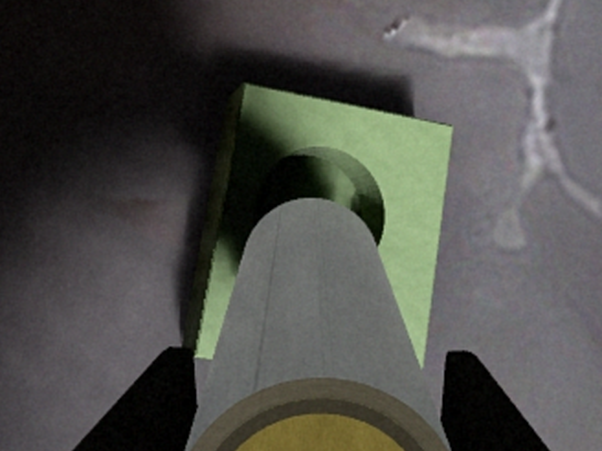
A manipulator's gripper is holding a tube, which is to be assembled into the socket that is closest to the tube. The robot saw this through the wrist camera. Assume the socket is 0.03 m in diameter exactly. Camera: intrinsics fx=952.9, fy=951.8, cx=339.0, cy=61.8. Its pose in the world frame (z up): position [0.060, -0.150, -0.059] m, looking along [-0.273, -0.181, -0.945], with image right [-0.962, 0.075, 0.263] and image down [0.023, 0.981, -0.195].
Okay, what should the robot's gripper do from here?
Tilt the tube's tail end 13° right and 12° toward the top of the picture, pivoting on its leading end. Move the tube 3.2 mm right and 11.1 mm toward the top of the picture. Then push it straight in.

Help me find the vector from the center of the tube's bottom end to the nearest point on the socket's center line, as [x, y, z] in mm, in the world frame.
[-4.0, -10.8, 0.0]

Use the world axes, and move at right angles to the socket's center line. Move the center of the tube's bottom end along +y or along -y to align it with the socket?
-y

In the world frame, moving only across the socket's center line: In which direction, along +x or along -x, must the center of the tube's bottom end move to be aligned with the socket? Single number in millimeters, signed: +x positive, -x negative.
-4.0

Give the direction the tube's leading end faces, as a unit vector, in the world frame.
[-0.24, -0.20, -0.95]
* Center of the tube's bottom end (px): (310, 266)
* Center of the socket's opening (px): (320, 214)
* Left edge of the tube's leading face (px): (242, 262)
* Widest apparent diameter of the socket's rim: 138 px
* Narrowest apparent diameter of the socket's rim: 132 px
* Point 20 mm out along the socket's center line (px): (344, 210)
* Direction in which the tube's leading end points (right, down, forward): [-0.04, -0.02, 1.00]
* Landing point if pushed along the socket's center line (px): (305, 265)
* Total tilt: 18°
